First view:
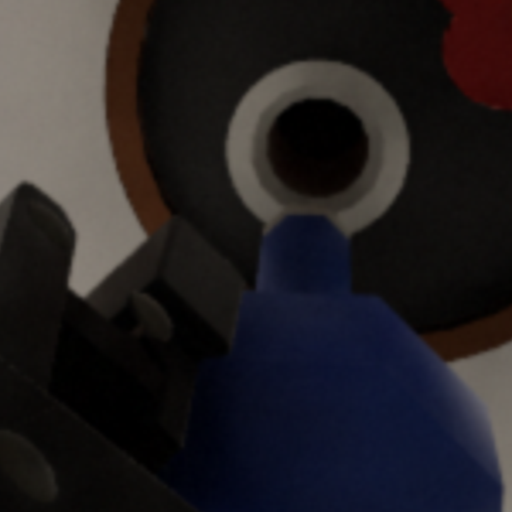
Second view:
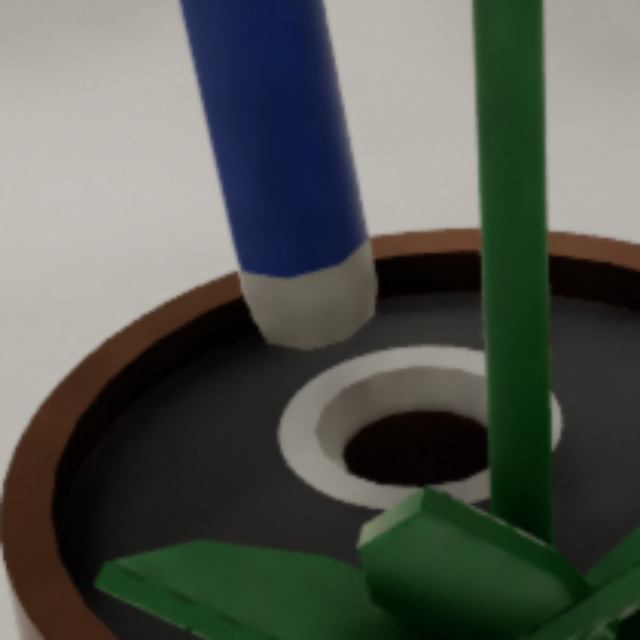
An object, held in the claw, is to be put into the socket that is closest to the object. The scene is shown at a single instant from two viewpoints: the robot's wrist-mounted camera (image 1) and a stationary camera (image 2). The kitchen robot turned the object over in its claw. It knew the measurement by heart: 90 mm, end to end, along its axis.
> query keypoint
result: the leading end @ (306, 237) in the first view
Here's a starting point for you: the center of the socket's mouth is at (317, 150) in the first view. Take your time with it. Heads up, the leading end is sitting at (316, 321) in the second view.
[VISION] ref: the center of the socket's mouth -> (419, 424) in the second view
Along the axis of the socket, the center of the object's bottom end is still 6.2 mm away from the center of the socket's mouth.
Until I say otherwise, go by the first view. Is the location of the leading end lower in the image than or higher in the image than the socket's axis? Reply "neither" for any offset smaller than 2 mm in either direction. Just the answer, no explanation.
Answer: Lower
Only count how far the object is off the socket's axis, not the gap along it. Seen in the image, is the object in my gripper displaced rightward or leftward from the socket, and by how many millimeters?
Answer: Leftward, 1 mm
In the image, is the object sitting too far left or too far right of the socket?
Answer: Left
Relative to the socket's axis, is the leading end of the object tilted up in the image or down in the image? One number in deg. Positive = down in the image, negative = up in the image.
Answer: -7
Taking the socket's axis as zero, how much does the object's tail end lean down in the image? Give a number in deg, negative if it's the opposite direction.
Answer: 7
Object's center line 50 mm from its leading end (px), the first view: (298, 398)
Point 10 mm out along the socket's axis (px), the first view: (315, 162)
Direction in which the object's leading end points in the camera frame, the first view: [0.13, -0.23, 0.97]
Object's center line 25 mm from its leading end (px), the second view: (255, 26)
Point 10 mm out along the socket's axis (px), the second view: (413, 316)
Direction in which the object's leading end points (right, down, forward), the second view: [0.19, 0.81, 0.55]
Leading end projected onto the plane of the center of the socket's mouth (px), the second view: (322, 386)
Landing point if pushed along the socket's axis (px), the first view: (307, 228)
